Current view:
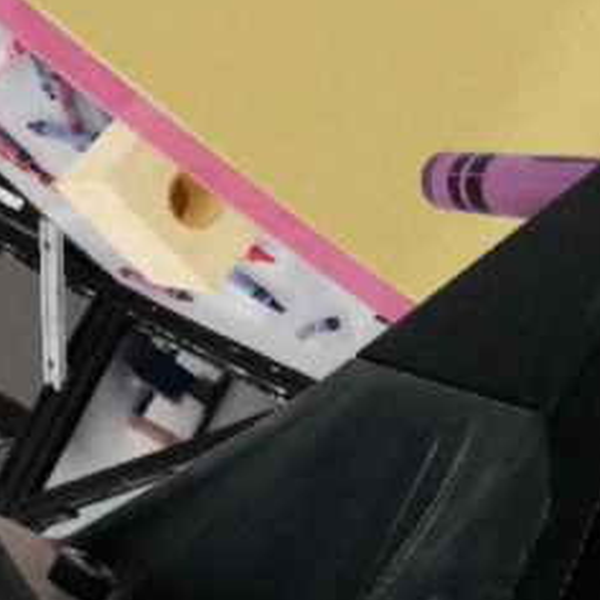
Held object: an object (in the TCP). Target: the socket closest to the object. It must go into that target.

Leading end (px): (442, 180)
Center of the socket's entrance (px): (197, 196)
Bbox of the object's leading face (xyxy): [418, 151, 465, 208]
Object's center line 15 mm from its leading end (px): (512, 185)
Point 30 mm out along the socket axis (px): (259, 193)
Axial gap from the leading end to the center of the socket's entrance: 84.4 mm
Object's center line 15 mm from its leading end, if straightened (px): (511, 175)
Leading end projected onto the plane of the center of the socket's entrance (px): (207, 194)
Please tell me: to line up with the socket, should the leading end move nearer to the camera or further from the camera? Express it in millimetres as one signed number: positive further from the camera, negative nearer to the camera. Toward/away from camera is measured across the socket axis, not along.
-2.1
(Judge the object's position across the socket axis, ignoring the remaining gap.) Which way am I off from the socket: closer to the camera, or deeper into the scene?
Deeper into the scene.
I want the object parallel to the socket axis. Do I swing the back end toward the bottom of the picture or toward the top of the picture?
Up
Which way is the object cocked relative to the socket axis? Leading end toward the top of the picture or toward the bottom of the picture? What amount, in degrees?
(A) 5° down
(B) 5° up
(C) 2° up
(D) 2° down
B
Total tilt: 5°
